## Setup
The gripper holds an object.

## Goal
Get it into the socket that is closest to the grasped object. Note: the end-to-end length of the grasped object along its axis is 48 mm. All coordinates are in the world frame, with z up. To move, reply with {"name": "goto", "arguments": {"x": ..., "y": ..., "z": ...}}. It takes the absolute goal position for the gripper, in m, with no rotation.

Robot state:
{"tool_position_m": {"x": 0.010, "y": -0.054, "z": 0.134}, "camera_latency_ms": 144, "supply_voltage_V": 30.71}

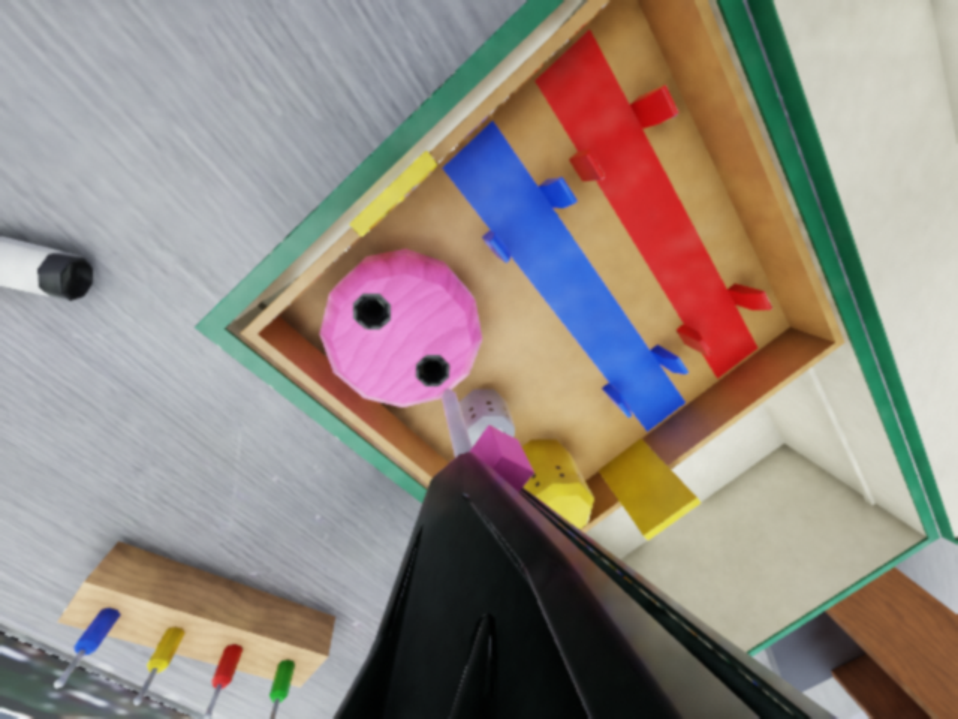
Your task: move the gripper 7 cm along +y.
{"name": "goto", "arguments": {"x": 0.010, "y": 0.016, "z": 0.134}}
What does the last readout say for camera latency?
144 ms
